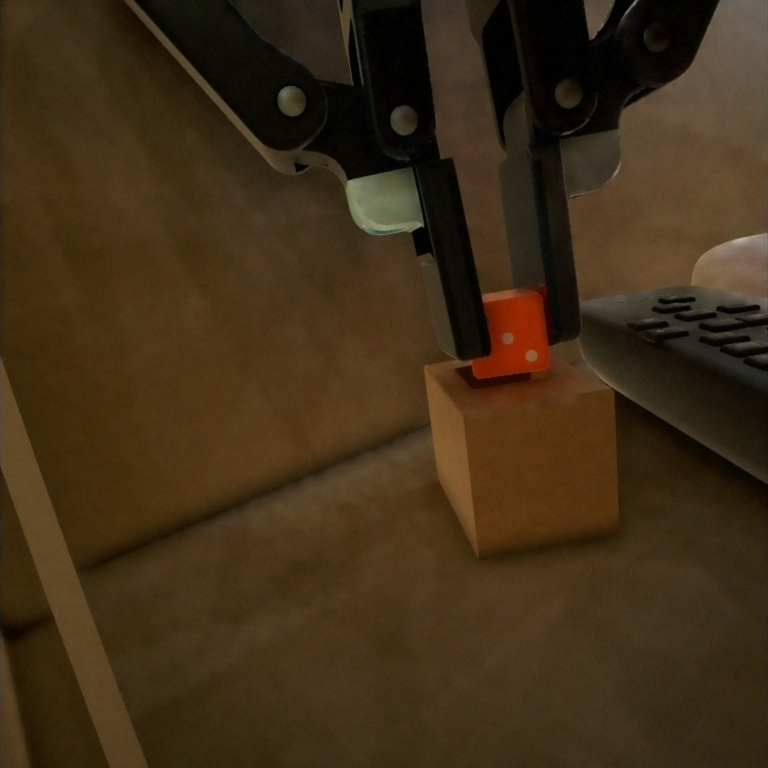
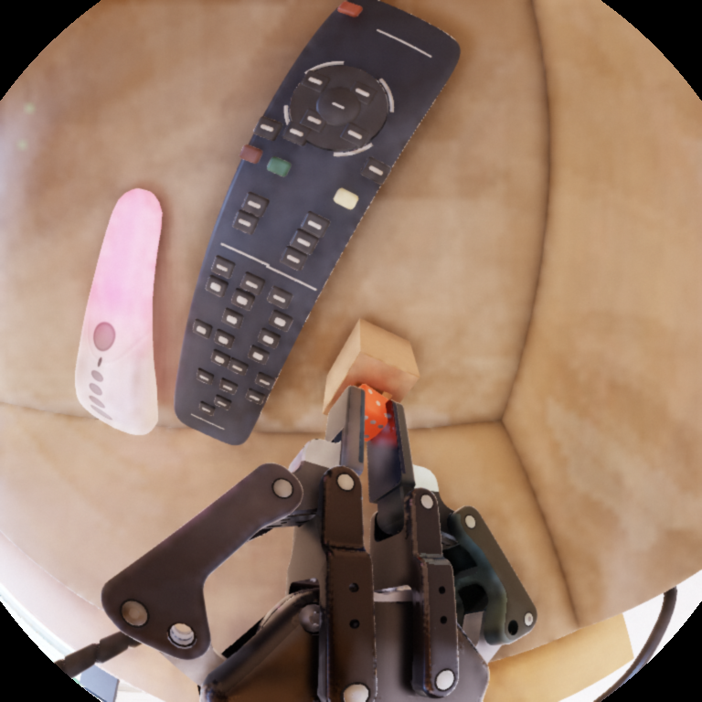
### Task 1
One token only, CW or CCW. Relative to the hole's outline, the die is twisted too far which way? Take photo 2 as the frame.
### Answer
CW

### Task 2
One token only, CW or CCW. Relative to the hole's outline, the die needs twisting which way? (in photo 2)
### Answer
CCW

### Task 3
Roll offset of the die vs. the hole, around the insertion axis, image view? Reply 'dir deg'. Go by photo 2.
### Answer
cw 14

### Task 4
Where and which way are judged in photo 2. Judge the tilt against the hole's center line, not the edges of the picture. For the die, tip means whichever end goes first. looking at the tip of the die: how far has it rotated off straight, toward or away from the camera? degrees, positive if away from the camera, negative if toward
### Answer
-3°

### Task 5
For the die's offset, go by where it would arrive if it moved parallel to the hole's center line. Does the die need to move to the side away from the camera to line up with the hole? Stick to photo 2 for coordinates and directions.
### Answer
Yes

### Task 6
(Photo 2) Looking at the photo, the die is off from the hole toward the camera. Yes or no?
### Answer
Yes

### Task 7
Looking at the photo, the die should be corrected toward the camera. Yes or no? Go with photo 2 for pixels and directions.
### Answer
No

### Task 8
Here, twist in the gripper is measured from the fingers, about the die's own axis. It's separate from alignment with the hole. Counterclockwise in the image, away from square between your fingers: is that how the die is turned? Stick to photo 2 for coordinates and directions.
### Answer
No

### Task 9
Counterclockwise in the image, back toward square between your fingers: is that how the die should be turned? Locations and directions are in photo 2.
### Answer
Yes
